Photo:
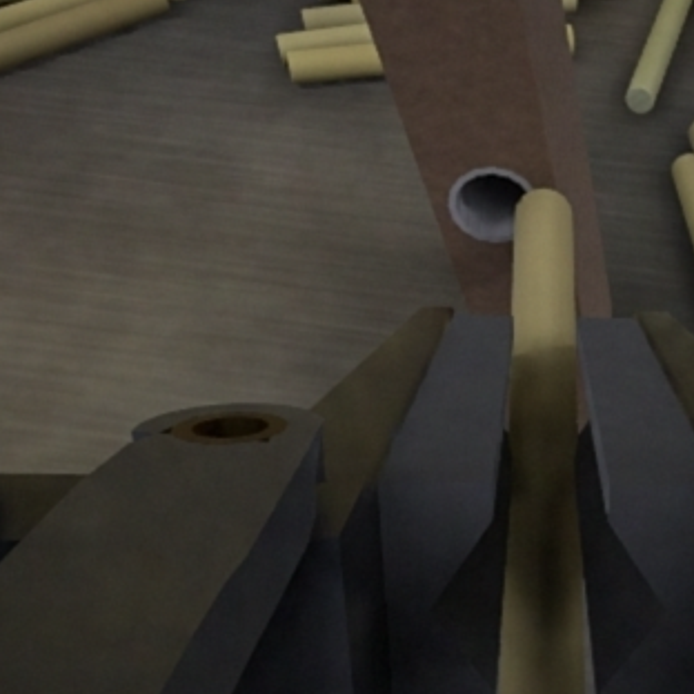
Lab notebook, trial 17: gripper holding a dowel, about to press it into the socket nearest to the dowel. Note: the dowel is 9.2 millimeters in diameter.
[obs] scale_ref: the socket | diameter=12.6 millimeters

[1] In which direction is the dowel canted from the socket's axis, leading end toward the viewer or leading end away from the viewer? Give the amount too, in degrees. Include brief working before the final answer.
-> If it were straight, the dowel would be seen about 40° from end-on
It's seen about 34° from end-on
Its rear end leans 40 - 34 = 6° toward the viewer, so its leading end points away from the viewer
So: Away, 6 degrees
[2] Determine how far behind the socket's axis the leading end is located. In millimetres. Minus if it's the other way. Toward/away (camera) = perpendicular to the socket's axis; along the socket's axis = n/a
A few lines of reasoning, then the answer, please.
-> Leading end at [543, 213], socket at [493, 206]
Gap along the axis ≈ 2.0 mm
Pushed straight in, it lands at [543, 204]
Its miss has a component of 5.0 px toward the viewer
Scale that way ≈ 4.98 px/mm
Offset = 5.0 / 4.98 = 1.0 mm
So: -1.0
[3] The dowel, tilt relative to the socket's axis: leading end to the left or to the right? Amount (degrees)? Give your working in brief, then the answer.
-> Leading end at [543, 213]
50 mm back along its center line: [543, 436]
If it were straight, that would be at [540, 464]
The difference has a component of 1.0 px to the right
At about 7.34 px/mm, that's 1.0 / 7.34 = 0.1 mm
Its rear end leans asin(0.1 / 50) = 0° that way
So: 0 degrees
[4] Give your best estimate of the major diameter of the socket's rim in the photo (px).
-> 78 px
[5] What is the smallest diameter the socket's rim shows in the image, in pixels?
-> 62 px
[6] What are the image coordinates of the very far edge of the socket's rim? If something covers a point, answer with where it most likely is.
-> [493, 237]
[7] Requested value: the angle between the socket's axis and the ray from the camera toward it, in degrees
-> 40 degrees
